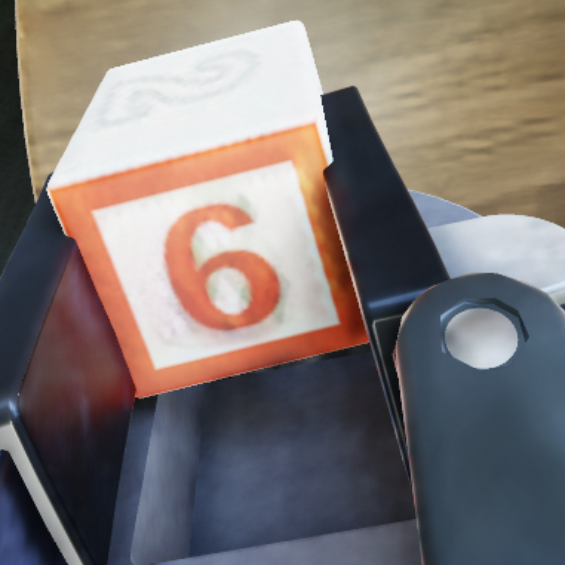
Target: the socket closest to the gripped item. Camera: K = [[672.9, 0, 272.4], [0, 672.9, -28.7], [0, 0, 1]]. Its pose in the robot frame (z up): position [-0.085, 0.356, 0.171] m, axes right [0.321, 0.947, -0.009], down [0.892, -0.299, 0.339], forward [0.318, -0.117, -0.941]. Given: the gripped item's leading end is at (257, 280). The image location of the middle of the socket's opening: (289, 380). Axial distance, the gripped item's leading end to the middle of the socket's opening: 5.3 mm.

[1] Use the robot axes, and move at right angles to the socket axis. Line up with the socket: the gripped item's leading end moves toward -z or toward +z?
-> +z

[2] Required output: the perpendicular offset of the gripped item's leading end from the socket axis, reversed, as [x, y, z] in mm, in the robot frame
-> [0.3, 3.0, 11.2]

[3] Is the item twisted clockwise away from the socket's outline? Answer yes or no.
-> No

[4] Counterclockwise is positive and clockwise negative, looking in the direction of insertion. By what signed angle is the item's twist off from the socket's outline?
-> +2°

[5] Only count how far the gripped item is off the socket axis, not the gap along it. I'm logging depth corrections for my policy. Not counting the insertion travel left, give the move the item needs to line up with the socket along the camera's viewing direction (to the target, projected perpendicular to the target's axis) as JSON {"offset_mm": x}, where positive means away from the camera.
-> {"offset_mm": -12}

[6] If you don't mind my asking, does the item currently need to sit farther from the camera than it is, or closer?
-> closer

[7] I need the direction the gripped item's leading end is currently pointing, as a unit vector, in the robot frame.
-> [1.00, -0.07, 0.06]

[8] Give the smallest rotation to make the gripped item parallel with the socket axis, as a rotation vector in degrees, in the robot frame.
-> [0, 4, -2]

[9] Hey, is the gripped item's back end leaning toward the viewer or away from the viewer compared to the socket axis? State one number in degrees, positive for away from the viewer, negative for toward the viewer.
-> 4

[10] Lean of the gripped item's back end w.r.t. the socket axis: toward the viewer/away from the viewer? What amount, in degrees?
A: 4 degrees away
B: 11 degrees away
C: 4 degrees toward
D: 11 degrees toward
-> A

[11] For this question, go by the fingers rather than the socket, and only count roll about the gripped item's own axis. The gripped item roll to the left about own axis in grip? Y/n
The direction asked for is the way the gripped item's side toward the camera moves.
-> yes

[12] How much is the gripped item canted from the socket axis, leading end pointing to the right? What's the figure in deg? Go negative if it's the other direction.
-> 1

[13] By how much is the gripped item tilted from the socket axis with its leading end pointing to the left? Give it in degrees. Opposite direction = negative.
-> -1
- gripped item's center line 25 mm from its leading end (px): (205, 119)
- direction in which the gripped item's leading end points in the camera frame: [0.26, 0.93, 0.26]
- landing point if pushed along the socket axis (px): (266, 310)
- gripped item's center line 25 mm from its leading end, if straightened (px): (210, 124)
